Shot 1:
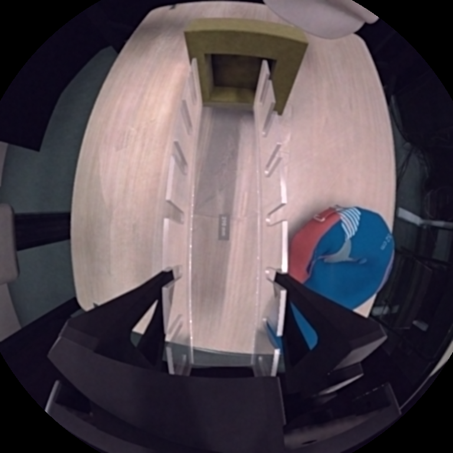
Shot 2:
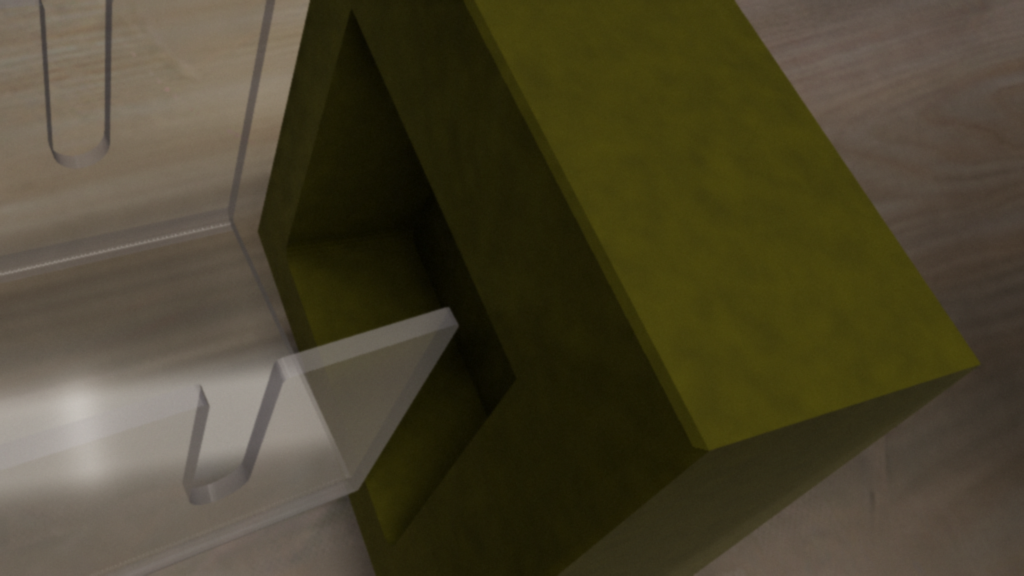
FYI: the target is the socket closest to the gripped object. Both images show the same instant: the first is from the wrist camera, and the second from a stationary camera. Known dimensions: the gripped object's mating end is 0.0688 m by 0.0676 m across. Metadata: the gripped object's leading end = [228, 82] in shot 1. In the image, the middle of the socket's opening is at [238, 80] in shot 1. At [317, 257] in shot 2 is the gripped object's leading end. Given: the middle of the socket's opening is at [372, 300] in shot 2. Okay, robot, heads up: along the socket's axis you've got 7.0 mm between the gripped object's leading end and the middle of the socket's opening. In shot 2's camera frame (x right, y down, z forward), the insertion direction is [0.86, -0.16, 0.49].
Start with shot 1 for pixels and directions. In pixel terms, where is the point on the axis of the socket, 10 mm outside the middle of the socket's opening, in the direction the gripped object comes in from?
[238, 85]

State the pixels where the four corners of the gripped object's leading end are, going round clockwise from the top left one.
[193, 58], [266, 60], [255, 105], [199, 104]

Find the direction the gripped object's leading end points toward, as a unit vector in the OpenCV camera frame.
[0.02, -0.99, 0.11]

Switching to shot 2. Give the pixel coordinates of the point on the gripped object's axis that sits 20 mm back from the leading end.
[205, 286]

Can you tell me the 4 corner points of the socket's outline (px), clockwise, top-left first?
[351, 7], [516, 378], [389, 551], [284, 253]

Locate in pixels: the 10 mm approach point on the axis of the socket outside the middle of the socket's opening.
[317, 310]

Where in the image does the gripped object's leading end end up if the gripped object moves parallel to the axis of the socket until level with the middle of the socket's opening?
[354, 251]

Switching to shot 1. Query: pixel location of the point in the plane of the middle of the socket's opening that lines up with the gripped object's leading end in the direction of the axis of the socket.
[229, 79]

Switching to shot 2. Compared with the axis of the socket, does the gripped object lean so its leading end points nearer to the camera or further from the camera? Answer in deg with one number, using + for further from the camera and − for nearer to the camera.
2

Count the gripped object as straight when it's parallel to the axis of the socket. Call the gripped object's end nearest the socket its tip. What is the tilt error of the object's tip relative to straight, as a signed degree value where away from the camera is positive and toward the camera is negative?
+2°

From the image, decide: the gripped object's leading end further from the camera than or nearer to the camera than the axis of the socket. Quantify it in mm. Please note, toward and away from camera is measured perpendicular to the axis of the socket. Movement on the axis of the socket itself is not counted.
4.5 mm further

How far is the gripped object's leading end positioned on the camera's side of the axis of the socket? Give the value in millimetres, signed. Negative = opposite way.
-4.5

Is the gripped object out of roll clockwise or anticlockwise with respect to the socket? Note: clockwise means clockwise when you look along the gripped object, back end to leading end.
Clockwise

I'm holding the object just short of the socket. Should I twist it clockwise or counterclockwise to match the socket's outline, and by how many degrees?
Counterclockwise, 2 degrees.

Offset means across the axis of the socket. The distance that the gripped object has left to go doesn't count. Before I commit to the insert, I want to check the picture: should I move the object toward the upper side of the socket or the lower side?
Move it toward the lower side in the picture.

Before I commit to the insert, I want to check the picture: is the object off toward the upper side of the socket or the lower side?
It's off toward the upper side in the picture.

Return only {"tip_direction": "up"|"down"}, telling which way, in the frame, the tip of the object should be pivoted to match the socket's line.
{"tip_direction": "down"}

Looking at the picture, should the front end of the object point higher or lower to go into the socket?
lower
